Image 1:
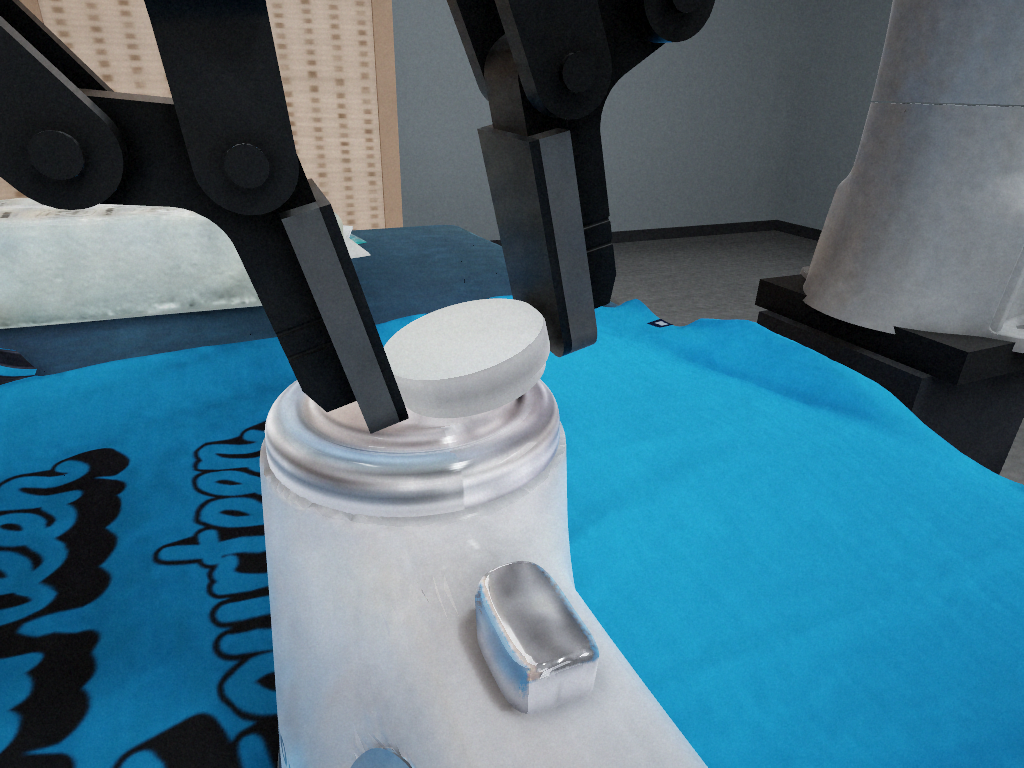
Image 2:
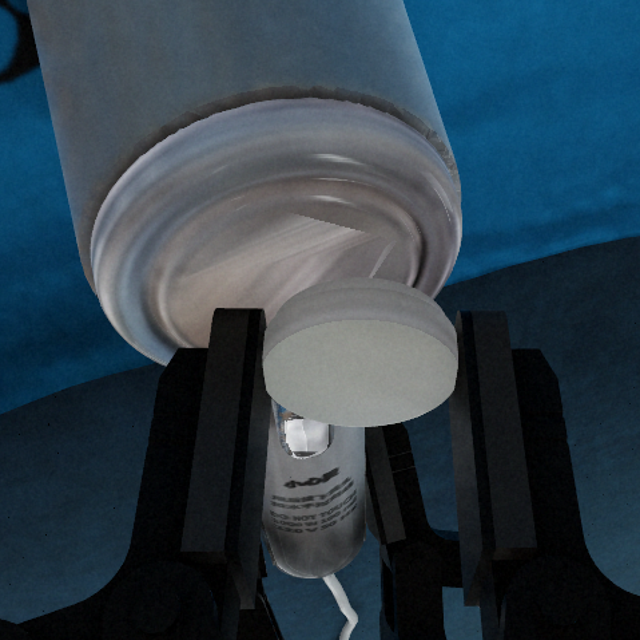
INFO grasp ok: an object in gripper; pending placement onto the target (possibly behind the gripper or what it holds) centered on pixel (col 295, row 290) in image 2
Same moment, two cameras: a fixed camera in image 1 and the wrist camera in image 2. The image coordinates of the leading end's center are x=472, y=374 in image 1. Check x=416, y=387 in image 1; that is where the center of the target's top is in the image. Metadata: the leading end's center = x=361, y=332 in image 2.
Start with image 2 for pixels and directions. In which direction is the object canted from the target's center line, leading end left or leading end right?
Right

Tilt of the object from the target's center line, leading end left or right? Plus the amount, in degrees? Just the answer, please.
15 degrees right

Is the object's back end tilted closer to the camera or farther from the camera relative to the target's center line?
Closer

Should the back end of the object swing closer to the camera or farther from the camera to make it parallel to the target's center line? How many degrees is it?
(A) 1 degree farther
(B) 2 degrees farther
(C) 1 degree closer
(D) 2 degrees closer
B

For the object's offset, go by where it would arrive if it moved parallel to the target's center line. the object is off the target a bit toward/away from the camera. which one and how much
away, 8.8 mm

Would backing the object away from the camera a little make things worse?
Yes

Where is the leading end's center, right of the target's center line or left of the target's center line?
Right

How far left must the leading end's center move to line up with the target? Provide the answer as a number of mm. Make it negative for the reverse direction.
+7.7
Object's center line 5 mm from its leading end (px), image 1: x=466, y=351
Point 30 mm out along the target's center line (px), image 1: x=408, y=229
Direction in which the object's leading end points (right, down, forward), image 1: [0.21, 0.84, 0.50]
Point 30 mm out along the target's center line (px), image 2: x=343, y=467
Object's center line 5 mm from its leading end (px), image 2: x=360, y=359
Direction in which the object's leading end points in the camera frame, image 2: [-0.04, -0.79, 0.62]
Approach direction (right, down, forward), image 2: [-0.29, -0.76, 0.58]
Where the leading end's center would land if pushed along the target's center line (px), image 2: x=353, y=309
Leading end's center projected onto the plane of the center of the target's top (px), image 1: x=472, y=397

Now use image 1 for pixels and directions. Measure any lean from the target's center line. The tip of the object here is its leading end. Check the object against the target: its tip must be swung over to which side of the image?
Left

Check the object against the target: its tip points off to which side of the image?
Right
